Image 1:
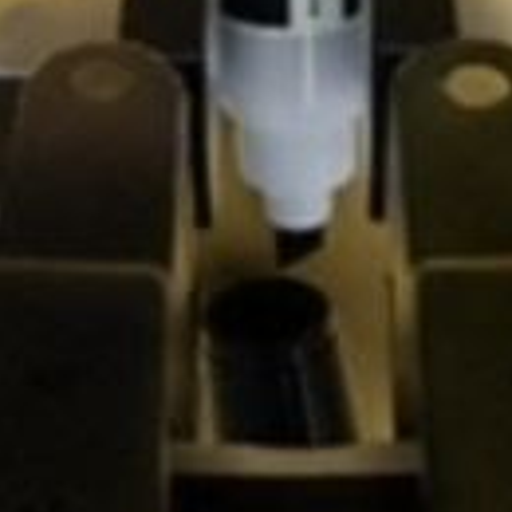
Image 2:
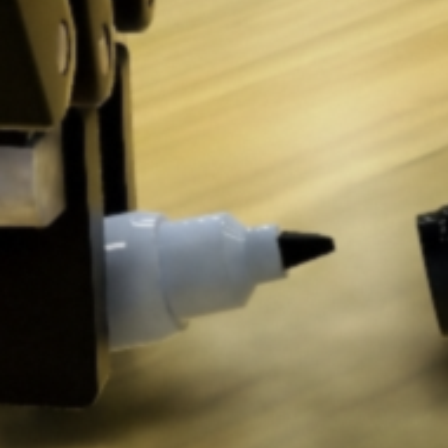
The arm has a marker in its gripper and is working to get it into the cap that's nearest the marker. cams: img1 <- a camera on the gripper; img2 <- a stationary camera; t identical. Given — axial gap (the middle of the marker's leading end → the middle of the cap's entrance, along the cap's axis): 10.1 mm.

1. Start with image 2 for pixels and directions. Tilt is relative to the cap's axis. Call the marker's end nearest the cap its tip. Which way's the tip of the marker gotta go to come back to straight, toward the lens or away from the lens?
Away
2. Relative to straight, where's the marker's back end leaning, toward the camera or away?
It's leaning away from the camera.
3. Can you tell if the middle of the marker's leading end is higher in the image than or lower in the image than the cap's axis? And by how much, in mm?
Higher, 6.5 mm
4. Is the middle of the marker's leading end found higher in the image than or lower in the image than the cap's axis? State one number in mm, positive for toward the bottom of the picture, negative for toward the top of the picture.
-6.5
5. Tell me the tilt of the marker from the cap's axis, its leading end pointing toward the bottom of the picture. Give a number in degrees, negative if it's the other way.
1.4
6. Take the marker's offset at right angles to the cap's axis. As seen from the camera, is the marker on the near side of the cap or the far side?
far
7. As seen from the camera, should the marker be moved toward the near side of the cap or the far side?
near
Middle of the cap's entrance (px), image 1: (265, 311)
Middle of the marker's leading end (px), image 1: (292, 264)
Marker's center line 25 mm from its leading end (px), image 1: (285, 64)
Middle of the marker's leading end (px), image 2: (335, 241)
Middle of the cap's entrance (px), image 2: (428, 277)
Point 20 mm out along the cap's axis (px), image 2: (265, 312)
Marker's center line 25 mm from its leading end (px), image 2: (138, 279)
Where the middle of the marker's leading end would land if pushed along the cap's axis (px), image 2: (417, 224)
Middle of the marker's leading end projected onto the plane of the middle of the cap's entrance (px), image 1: (302, 335)
